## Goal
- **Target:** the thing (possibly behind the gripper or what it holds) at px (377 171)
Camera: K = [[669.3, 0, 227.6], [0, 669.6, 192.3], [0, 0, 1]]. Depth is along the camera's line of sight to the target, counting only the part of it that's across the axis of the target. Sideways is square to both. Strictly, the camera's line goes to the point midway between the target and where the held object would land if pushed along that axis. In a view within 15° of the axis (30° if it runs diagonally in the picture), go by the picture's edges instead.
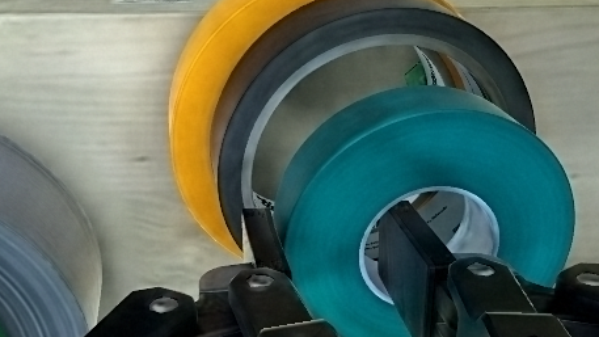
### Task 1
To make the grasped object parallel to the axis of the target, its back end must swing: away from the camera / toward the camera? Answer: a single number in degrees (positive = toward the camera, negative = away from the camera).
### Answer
-4
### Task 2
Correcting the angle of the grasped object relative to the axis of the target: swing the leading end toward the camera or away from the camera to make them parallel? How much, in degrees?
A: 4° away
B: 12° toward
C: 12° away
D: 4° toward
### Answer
D
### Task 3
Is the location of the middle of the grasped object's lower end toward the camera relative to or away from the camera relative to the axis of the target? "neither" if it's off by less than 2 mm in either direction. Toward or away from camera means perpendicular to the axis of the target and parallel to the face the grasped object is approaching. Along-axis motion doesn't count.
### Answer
Away
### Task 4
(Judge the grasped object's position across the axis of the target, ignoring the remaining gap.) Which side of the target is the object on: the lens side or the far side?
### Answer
the far side
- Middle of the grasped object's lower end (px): (405, 213)
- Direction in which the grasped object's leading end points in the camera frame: [-0.06, -0.43, 0.90]
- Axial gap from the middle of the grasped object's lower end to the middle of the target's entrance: 17 mm
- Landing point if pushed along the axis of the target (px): (385, 183)
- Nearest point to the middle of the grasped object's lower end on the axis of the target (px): (396, 200)
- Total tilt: 4°
